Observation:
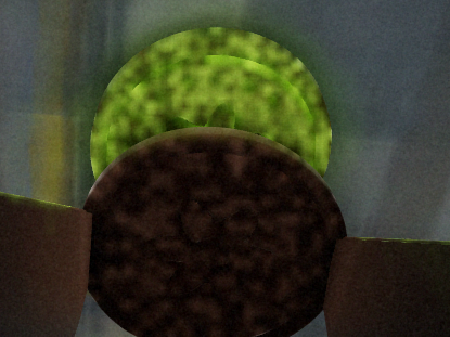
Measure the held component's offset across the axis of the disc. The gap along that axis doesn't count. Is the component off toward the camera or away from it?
away
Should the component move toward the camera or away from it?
toward
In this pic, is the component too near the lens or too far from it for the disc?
Too far
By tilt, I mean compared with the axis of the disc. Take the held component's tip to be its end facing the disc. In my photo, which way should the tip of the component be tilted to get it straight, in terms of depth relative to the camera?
Toward the camera
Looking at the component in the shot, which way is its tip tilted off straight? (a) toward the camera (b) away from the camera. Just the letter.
b
